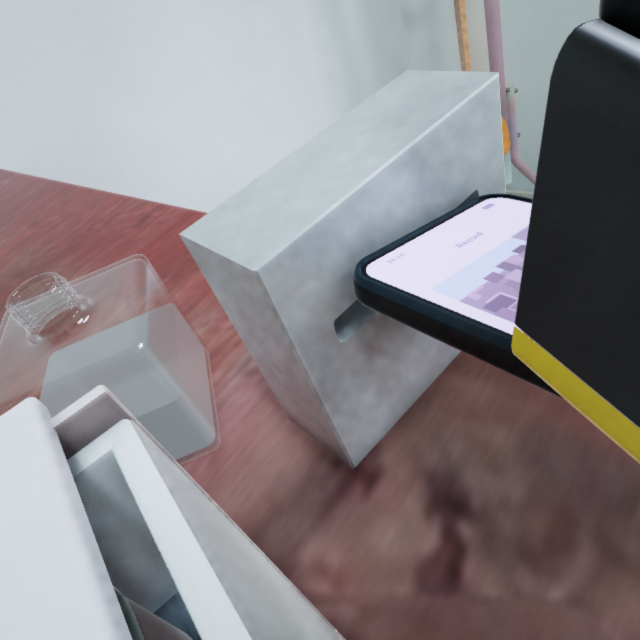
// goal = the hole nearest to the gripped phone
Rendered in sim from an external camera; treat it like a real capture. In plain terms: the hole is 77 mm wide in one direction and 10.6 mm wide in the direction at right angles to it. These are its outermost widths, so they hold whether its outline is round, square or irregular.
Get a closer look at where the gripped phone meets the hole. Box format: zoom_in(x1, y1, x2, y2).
zoom_in(280, 30, 640, 390)
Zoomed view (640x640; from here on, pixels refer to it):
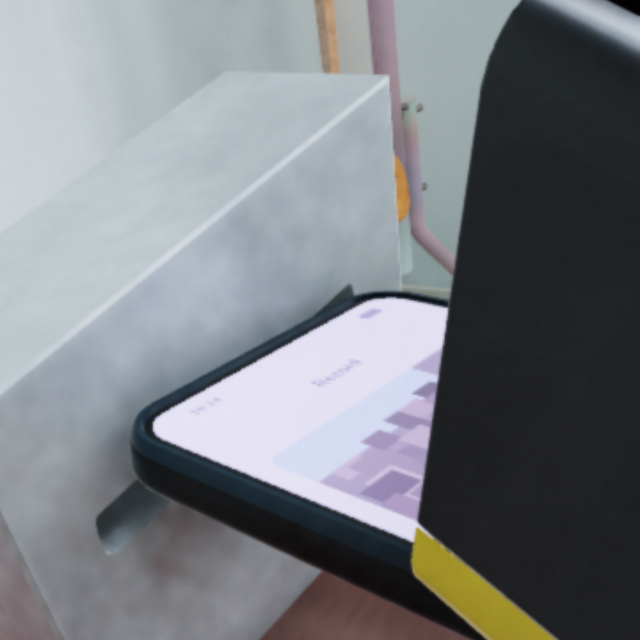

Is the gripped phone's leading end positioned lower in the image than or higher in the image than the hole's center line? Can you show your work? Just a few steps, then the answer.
Leading end at (251, 367), hole at (238, 412)
Gap along the axis ≈ 1.9 mm
Pushed straight in, it lands at (243, 365)
Its miss has a component of 46.2 px toward the top of the picture
Scale that way ≈ 5.4 px/mm
Offset = 46.2 / 5.4 = 8.6 mm
Answer: higher

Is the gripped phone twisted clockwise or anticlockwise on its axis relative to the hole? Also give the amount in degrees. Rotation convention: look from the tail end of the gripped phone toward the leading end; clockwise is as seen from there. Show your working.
Across its leading end, its midline runs from (251, 344) to (251, 390)
Matched to the hole, that would run from (247, 347) to (255, 387)
So it's rolled about 14° clockwise
Answer: clockwise, 14°

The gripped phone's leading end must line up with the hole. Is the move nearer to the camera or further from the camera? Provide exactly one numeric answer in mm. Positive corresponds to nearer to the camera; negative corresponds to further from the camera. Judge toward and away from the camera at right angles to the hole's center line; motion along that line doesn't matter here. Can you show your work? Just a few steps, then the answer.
Leading end at (251, 367), hole at (238, 412)
Gap along the axis ≈ 1.9 mm
Pushed straight in, it lands at (243, 365)
Its miss has a component of 10.3 px nearer to the camera
Scale that way ≈ 3.08 px/mm
Offset = 10.3 / 3.08 = 3.3 mm
Answer: -3.3

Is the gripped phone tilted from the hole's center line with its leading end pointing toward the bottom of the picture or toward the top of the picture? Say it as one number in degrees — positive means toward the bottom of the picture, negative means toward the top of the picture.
0

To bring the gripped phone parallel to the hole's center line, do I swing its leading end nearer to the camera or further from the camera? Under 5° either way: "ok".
ok
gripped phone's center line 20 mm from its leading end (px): (344, 396)
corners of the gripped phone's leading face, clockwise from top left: (124, 412), (355, 289), (352, 332), (128, 460)
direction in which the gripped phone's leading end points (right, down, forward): [-0.66, -0.36, 0.67]
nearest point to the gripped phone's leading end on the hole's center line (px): (245, 414)
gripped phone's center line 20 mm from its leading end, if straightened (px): (344, 395)
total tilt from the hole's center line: 0°
